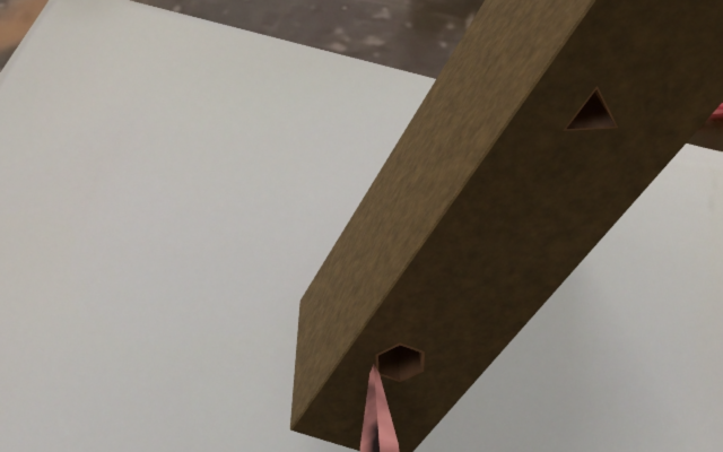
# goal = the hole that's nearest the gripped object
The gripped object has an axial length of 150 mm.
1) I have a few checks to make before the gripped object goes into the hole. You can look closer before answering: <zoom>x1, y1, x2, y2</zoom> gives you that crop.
<zoom>300, 282, 470, 452</zoom>
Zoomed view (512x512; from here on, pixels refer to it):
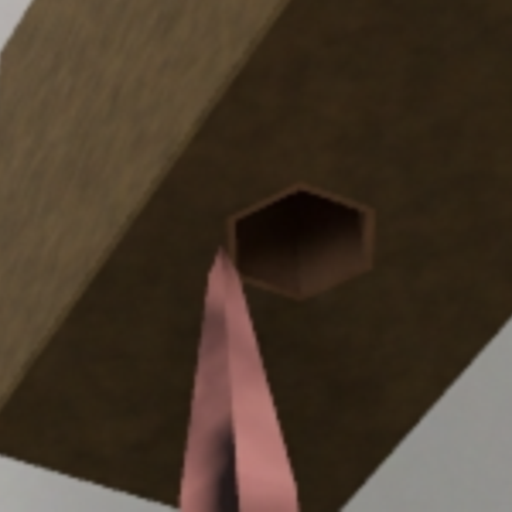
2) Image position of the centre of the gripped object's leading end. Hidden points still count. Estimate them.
(221, 244)
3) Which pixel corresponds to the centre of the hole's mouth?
(300, 243)
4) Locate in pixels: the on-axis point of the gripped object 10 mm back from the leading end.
(229, 371)
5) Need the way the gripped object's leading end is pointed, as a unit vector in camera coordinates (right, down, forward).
[-0.04, -0.58, 0.82]
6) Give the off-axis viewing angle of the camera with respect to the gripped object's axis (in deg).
46
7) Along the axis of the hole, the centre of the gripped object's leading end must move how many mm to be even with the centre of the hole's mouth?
1.8 mm
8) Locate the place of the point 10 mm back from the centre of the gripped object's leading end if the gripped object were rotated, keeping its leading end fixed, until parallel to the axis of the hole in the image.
(226, 374)
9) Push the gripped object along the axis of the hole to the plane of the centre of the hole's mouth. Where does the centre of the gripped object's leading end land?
(220, 222)
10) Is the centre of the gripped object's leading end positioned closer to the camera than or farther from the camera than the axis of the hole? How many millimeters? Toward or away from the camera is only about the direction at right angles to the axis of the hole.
2.3 mm closer
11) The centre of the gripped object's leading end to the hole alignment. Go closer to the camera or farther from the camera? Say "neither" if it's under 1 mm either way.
Farther
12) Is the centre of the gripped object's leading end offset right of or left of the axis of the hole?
Left
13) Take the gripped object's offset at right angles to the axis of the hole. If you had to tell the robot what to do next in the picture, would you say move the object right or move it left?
I'd say move it right.
